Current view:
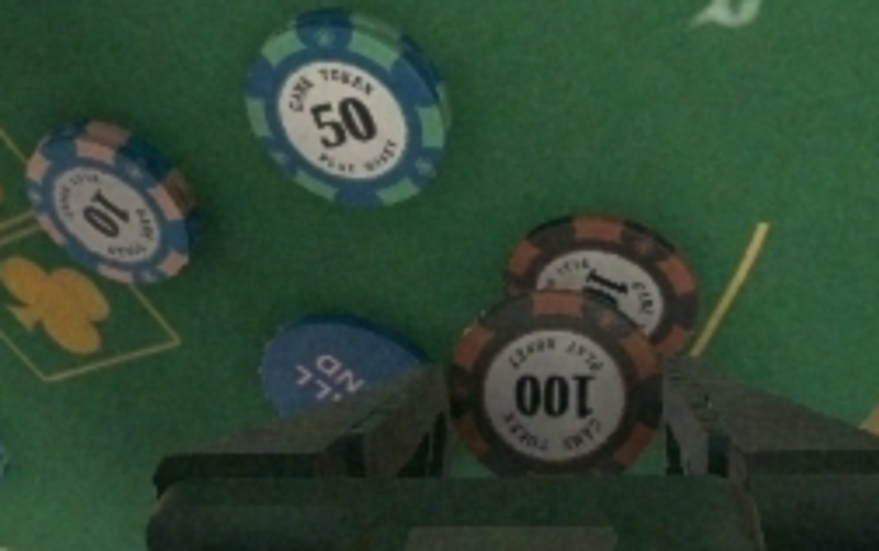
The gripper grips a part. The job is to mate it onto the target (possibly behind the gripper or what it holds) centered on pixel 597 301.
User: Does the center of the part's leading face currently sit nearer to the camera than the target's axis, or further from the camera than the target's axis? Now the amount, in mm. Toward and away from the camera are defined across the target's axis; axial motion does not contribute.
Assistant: 0.7 mm further
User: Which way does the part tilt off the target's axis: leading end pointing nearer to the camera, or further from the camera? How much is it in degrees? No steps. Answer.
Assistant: 26.3° further
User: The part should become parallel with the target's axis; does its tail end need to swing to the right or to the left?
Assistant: left
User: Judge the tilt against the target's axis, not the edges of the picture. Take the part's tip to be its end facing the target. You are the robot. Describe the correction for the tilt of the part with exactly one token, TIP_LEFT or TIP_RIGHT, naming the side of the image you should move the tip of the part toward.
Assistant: TIP_RIGHT
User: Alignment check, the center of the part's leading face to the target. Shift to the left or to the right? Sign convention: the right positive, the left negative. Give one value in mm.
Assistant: 3.1
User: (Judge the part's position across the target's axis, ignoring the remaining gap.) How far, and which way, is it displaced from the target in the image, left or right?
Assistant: 3.1 mm left
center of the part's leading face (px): (554, 389)
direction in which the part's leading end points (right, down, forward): [0.14, -0.30, 0.94]
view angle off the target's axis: 42.2°
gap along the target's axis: 26.1 mm
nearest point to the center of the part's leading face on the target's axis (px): (571, 392)
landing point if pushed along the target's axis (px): (582, 299)
